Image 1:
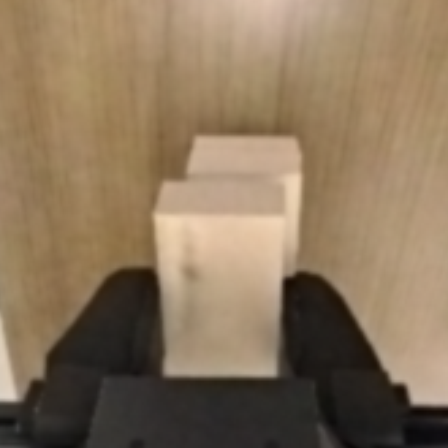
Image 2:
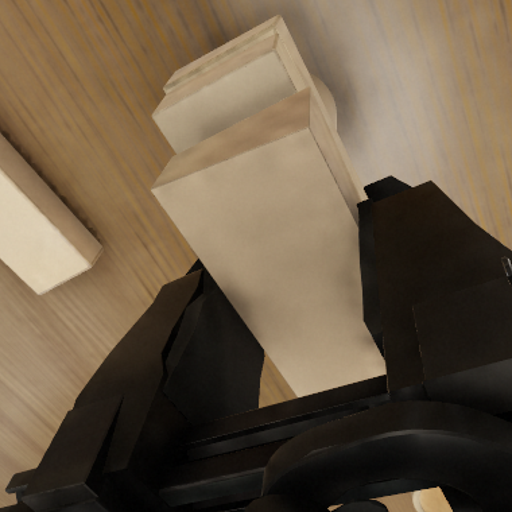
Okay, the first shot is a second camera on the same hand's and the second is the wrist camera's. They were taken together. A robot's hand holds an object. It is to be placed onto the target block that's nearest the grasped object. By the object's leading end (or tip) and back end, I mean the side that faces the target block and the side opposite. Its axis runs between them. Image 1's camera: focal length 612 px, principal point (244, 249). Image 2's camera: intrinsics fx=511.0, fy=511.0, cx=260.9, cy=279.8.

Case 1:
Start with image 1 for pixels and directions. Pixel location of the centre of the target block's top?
(243, 271)
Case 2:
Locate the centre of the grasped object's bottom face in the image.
(223, 286)
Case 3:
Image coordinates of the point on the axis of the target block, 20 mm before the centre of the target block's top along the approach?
(243, 316)
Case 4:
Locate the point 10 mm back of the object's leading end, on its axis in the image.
(221, 311)
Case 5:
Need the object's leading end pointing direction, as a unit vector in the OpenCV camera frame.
[0.00, -0.56, 0.83]
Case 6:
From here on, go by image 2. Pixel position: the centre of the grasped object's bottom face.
(310, 253)
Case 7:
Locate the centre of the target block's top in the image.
(279, 204)
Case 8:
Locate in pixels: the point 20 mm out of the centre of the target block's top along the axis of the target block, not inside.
(271, 252)
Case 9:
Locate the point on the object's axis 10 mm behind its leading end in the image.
(308, 282)
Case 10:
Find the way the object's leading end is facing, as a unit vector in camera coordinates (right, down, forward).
[0.11, -0.58, 0.81]
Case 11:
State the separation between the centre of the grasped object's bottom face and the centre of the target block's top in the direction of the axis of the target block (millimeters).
15.6
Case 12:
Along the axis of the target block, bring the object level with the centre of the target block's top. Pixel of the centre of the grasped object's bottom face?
(312, 216)
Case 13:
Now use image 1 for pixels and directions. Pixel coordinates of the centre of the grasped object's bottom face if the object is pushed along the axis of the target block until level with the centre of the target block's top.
(224, 253)
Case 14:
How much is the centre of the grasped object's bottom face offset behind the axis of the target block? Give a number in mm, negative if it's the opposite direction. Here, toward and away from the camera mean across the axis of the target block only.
-6.0
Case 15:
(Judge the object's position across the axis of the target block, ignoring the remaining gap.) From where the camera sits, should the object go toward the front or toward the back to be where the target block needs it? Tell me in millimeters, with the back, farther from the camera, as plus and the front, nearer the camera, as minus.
+6.0 mm
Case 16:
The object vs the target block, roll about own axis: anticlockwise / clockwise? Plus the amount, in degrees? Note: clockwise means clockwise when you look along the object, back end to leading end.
1 degree clockwise
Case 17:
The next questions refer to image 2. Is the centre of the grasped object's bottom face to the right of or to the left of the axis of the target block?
Right
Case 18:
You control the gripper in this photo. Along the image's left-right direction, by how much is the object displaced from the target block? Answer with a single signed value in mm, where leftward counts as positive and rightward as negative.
-7.8 mm
